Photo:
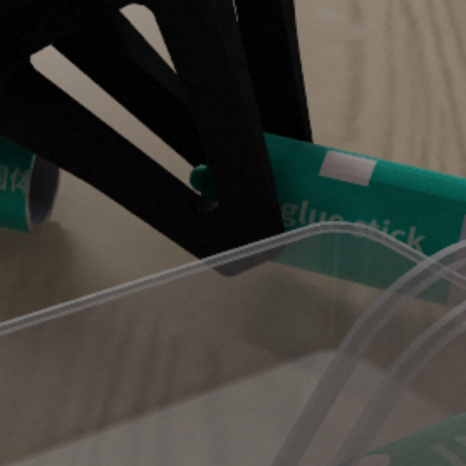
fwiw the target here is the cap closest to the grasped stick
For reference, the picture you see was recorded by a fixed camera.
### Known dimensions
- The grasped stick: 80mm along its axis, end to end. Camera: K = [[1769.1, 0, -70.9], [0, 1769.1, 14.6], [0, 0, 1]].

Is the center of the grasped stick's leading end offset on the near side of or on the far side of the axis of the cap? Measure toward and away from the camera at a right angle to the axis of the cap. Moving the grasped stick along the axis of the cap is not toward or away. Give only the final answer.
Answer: near side
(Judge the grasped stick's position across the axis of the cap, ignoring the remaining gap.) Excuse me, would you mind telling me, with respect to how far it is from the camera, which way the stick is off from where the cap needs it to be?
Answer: Too near the camera
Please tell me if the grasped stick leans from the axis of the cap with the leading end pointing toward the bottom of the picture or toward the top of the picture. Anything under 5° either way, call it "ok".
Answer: ok
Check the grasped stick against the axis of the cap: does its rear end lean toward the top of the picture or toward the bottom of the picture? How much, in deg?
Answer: 3.1° down
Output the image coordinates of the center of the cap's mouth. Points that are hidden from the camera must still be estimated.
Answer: (44, 177)
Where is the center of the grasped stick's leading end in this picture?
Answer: (189, 176)
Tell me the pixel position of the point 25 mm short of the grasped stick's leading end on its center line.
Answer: (310, 204)
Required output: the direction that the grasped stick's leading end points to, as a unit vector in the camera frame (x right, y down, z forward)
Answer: [-0.91, -0.19, 0.36]
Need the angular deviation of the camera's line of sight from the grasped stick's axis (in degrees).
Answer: 78.4
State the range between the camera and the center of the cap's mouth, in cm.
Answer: 38.2 cm
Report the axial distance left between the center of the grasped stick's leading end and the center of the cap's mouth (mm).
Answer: 31.8
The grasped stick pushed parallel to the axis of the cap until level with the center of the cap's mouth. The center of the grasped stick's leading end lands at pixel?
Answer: (43, 149)
